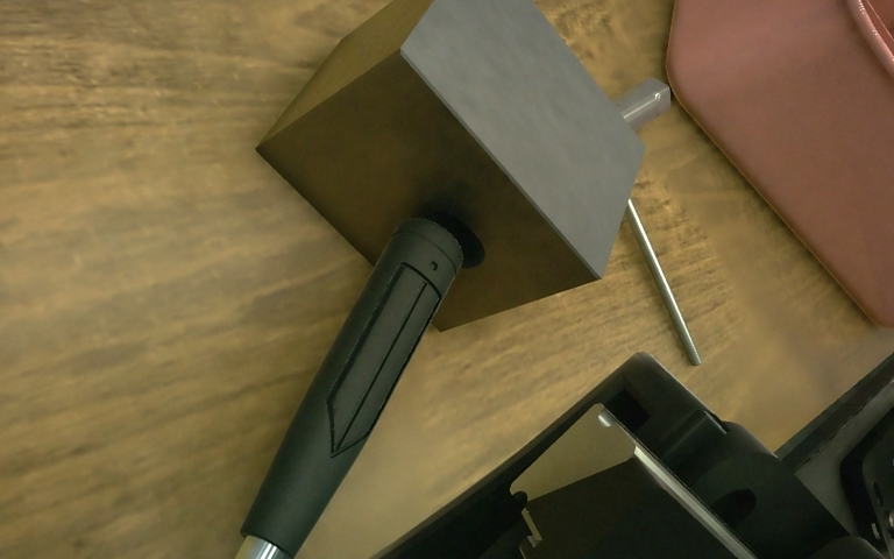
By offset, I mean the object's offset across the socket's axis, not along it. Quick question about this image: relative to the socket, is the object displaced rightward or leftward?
It's displaced leftward.
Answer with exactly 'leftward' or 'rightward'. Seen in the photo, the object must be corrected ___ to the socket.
rightward
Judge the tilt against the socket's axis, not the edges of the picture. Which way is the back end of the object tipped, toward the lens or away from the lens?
Away from the lens
